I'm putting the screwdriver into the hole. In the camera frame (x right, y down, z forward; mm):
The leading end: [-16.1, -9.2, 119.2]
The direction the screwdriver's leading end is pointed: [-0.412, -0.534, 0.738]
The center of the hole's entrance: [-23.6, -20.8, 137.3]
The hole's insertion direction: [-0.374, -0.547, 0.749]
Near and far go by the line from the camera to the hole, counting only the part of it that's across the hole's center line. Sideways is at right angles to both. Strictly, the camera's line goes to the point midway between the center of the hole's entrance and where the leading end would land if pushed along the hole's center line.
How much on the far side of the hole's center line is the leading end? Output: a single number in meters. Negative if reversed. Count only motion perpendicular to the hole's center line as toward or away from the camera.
-0.0016

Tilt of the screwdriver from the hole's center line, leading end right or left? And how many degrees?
2° left

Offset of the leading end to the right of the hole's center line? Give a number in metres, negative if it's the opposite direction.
-0.0005
